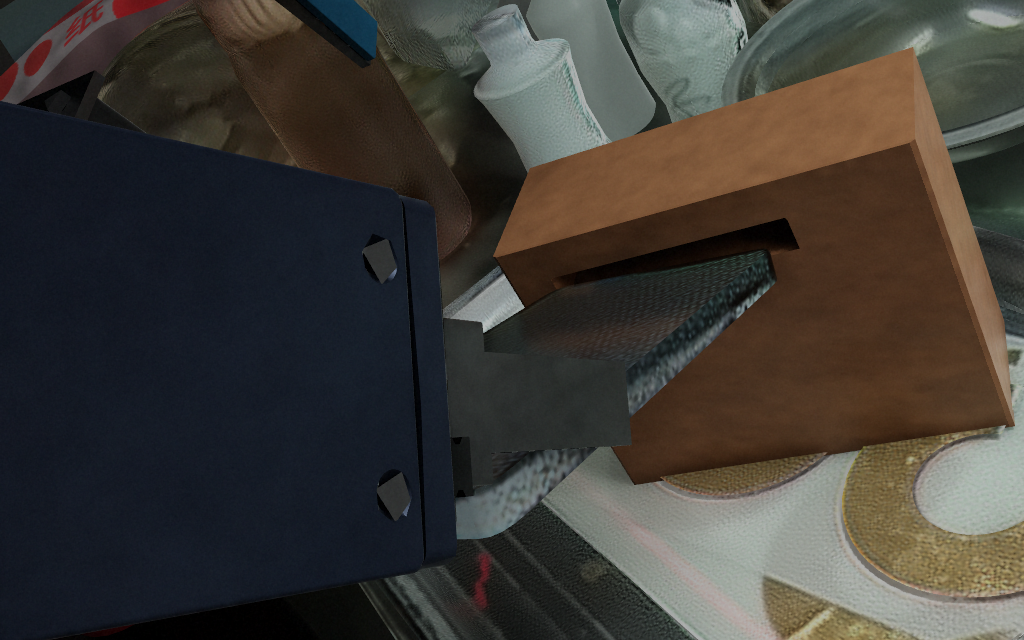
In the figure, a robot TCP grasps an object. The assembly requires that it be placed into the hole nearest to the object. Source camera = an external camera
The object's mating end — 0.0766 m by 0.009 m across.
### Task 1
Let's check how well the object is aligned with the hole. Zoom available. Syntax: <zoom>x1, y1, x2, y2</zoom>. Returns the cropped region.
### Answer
<zoom>490, 160, 890, 560</zoom>
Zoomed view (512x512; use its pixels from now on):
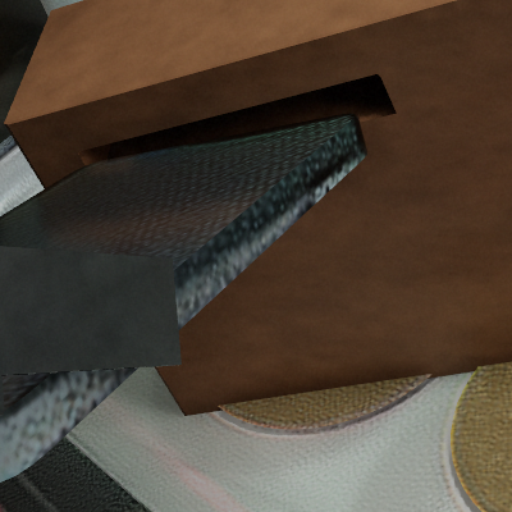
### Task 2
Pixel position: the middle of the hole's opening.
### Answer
[229, 133]
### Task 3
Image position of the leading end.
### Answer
[224, 154]
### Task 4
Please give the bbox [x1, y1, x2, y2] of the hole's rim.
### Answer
[77, 73, 396, 186]
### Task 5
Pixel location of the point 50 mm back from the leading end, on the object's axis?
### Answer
[127, 224]
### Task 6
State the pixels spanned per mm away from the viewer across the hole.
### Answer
3.2
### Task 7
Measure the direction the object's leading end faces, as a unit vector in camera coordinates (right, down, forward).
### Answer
[0.52, -0.32, 0.79]
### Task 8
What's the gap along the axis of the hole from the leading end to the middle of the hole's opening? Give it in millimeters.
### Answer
8.9 mm
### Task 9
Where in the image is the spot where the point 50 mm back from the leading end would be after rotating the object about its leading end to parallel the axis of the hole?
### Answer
[190, 300]
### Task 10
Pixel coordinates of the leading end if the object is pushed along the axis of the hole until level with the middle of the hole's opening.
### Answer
[229, 132]
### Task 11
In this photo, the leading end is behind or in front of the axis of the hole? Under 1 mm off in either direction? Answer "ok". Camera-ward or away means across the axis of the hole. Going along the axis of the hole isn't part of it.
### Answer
ok
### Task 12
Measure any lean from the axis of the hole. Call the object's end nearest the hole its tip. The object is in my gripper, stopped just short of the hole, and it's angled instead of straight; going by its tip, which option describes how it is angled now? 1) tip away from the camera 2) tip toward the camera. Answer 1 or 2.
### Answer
1
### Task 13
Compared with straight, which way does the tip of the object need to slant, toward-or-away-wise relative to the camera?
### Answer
Toward the camera
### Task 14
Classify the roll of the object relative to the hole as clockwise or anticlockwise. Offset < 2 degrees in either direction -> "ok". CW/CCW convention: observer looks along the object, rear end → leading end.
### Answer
ok
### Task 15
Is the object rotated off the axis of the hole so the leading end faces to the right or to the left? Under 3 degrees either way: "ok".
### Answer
right
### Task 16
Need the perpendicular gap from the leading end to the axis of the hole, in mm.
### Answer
0.5 mm
